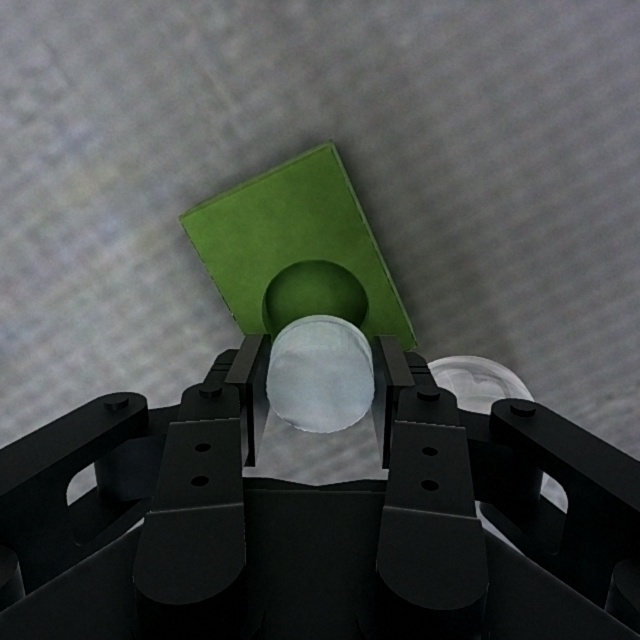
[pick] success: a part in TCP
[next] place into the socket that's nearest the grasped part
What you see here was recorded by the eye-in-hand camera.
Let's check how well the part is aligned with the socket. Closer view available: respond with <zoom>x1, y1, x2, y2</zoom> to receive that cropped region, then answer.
<zoom>180, 230, 430, 480</zoom>
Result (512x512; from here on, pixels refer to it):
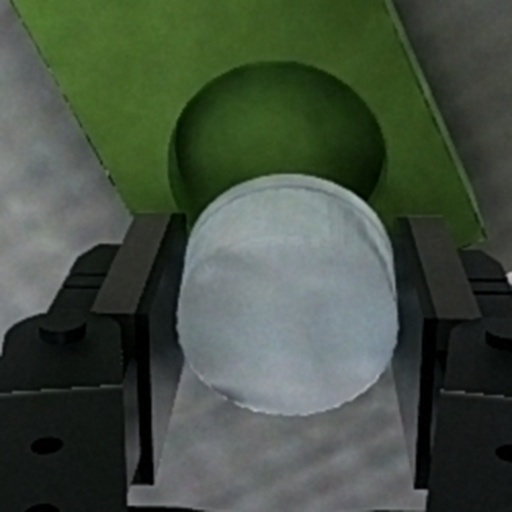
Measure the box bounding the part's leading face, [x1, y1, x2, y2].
[185, 173, 393, 351]
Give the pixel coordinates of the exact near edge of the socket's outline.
(287, 61)
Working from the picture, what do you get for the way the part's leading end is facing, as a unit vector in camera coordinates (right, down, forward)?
[0.03, -0.48, 0.88]
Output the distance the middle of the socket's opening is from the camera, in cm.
17.7 cm
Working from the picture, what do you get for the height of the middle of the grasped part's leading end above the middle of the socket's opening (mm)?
21.0 mm
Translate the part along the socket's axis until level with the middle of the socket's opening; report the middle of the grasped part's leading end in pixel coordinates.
(293, 209)
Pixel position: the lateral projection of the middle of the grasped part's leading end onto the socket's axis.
(270, 222)
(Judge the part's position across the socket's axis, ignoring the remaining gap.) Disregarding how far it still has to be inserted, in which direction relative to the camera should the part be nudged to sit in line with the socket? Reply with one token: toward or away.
toward
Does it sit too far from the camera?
Yes.
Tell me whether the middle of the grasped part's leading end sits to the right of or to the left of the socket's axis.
Right
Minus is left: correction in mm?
-3.3 mm
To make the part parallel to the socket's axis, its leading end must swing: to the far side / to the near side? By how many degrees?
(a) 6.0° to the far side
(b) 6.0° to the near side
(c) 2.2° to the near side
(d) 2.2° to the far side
a
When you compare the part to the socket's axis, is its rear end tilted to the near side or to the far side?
Far side
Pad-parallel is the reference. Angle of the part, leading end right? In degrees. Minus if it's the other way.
0.8
